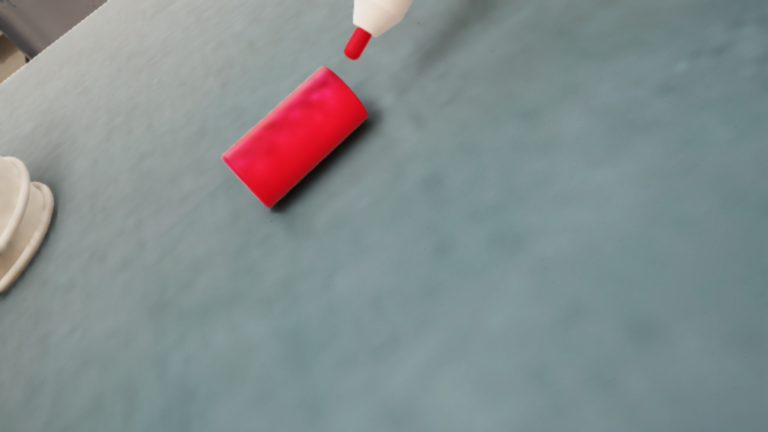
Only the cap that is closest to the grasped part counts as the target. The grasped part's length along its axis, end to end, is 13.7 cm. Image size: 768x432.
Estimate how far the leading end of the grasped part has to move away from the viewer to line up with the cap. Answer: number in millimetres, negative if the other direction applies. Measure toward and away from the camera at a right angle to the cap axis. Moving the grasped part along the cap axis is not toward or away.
4.1
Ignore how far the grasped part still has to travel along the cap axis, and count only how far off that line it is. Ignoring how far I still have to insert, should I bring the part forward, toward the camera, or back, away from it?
I should bring it back.
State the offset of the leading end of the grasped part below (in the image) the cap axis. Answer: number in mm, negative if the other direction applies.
-5.0
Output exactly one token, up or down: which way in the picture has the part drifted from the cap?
up
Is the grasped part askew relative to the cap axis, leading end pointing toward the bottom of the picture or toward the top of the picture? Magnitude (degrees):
Down, 18°
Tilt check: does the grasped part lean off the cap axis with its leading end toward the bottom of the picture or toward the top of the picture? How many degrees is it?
Down, 18°
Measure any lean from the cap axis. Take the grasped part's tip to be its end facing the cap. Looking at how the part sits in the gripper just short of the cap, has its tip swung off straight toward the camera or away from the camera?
Its tip has swung 11° away from the camera.
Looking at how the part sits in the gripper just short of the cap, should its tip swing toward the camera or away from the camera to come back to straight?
Its tip should swing 11° toward the camera.
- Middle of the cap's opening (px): (345,91)
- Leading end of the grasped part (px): (348,58)
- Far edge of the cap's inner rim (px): (341,94)
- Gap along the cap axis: 5.0 mm
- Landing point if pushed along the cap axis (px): (332,72)
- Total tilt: 21°
